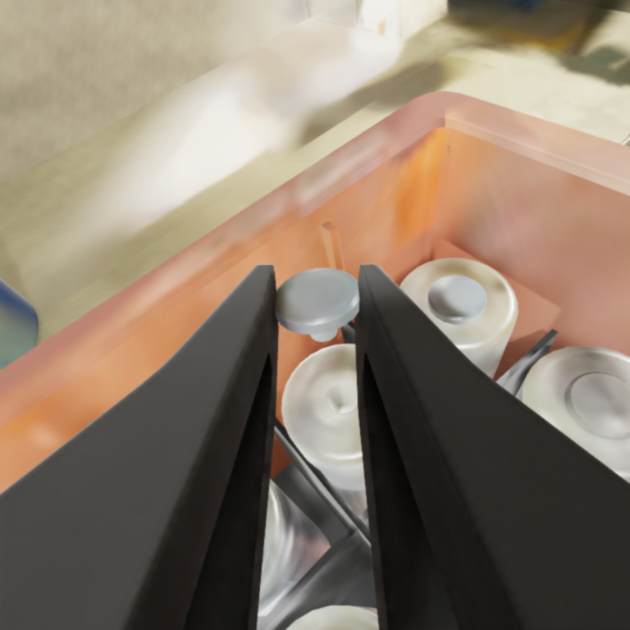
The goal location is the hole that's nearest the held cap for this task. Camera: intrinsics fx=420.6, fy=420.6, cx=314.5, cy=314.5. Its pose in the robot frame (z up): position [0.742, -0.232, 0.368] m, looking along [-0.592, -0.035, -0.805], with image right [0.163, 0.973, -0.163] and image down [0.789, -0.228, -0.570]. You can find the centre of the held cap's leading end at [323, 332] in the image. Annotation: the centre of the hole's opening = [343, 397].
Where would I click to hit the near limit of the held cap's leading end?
[326, 341]
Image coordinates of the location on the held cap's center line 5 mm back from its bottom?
[319, 312]
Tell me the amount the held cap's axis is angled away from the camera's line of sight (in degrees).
47°
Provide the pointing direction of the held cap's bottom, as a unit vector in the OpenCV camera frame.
[0.16, 0.75, 0.65]
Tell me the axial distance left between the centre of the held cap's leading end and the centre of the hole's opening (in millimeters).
34.0 mm
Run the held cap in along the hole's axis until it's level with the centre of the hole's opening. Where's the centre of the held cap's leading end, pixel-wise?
[343, 403]
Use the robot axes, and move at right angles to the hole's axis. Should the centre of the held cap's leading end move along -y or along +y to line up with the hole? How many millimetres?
+y, 0.3 mm
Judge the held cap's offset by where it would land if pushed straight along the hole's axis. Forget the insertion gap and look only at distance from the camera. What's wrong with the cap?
Too close to the camera.
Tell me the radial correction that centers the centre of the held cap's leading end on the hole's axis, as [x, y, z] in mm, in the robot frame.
[-1.8, 0.3, 0.0]
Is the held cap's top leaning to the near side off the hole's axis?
No
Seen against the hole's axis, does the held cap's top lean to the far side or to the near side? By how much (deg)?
Far side, 13°
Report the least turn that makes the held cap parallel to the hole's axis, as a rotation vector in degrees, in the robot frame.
[2, 14, 0]
